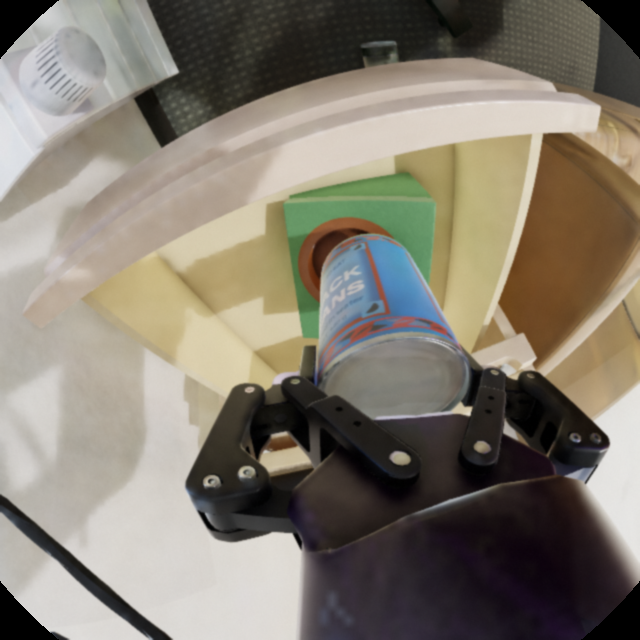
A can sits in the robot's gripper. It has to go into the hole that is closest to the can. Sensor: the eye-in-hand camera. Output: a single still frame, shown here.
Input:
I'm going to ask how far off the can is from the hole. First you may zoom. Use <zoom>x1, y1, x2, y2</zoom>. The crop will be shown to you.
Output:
<zoom>200, 180, 490, 470</zoom>
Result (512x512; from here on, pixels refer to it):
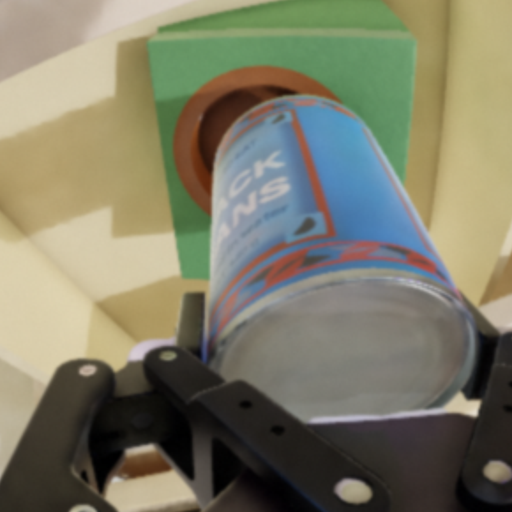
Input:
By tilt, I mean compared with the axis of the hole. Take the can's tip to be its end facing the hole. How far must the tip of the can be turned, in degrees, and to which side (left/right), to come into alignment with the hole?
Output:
10 degrees, right
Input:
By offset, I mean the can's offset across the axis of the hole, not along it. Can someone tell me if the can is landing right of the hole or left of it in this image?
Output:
It's landing right of it.
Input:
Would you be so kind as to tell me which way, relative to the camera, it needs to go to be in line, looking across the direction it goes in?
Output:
Away from the camera
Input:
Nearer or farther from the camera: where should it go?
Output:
farther
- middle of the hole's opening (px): (265, 158)
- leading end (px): (297, 173)
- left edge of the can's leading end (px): (214, 164)
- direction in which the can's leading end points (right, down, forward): [0.02, -0.61, 0.79]
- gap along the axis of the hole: 22.5 mm
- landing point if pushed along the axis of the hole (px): (300, 151)
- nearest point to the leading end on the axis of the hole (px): (260, 179)
